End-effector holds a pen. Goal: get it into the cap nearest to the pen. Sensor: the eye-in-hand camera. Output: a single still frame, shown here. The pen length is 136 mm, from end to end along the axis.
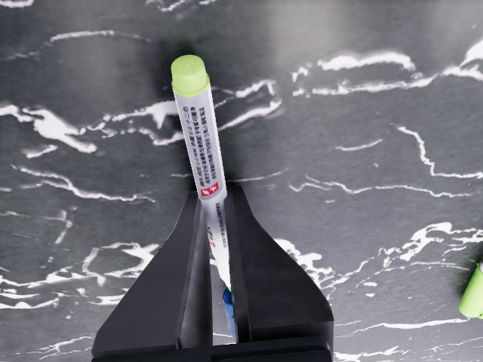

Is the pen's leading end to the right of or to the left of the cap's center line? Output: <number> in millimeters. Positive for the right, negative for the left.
-0.6

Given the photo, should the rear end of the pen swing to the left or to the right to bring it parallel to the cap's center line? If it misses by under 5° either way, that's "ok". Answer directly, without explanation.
ok

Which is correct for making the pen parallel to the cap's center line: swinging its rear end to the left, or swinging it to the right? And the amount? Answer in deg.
Left, 1°

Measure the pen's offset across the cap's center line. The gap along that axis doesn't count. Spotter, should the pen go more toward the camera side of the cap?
Yes

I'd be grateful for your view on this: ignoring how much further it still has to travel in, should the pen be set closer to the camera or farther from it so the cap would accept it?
closer

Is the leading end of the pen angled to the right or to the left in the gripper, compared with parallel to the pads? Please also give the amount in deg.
0°

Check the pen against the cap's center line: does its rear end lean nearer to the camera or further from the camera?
Nearer

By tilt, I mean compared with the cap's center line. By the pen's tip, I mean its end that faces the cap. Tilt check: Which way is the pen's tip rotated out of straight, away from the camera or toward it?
The tip is rotated 2° away from the camera.

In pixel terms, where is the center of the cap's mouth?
(234,295)

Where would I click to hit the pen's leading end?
(231,290)

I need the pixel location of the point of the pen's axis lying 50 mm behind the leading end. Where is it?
(220,233)

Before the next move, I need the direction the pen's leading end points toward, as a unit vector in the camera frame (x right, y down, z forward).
[0.08, 0.61, 0.79]

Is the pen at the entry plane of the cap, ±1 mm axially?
Yes

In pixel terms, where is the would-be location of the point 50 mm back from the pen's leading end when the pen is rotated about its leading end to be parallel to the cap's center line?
(218,231)

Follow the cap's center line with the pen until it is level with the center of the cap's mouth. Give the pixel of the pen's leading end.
(231,291)
